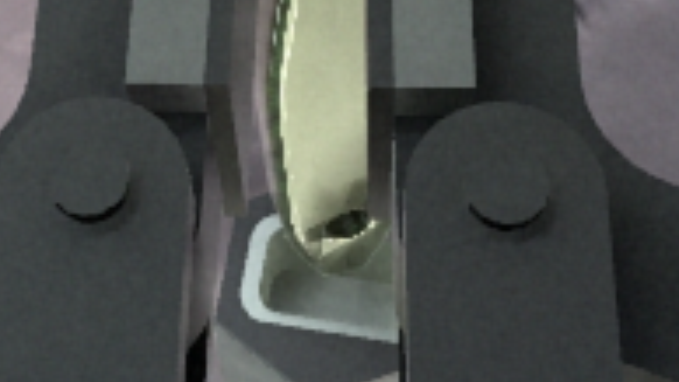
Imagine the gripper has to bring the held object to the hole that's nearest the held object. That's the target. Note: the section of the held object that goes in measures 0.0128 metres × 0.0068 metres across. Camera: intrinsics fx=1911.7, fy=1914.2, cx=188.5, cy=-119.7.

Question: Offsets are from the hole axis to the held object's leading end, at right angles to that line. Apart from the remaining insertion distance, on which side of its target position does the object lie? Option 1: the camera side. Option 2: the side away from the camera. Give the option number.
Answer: 2

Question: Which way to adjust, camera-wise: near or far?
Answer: Near.

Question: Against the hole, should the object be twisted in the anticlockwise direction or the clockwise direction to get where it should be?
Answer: clockwise

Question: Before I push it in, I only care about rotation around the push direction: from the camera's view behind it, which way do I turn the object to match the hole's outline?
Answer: Clockwise

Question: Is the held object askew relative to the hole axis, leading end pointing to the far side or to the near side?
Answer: Near side

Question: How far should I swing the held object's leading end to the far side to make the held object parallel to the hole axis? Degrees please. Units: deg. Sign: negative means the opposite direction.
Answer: 5

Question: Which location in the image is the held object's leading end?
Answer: [337, 250]

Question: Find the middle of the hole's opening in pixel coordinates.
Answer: [336, 277]

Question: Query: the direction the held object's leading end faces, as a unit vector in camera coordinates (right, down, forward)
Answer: [0.07, 0.64, 0.77]

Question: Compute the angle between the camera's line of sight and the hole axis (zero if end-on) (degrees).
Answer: 23 deg

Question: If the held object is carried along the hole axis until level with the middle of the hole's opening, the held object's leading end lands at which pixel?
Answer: [338, 260]

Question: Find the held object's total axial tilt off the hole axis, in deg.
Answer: 5 deg
